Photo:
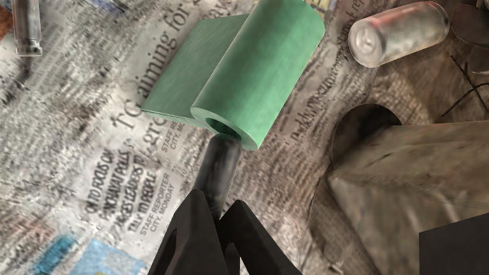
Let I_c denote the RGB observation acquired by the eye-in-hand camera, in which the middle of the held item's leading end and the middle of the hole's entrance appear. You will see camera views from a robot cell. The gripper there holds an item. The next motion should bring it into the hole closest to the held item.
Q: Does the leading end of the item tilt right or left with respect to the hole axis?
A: Left
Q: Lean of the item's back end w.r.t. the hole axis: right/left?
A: Right
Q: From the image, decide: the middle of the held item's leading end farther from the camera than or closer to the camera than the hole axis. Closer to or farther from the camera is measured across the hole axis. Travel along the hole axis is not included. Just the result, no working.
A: Farther
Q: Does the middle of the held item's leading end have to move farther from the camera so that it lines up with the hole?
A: No
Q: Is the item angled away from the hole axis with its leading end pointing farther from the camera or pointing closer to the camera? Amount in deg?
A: Farther, 8°
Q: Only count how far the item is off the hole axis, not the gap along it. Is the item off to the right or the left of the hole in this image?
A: The right
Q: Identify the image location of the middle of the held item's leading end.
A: [228, 139]
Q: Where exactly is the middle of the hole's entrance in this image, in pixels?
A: [223, 129]
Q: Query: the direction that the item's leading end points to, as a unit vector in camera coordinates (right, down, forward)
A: [0.30, -0.88, 0.36]
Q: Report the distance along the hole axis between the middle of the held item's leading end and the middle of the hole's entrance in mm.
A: 1.2 mm
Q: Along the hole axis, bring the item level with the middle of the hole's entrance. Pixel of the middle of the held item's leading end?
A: [229, 136]
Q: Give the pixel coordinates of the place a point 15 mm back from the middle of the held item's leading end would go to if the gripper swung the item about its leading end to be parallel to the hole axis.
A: [207, 174]
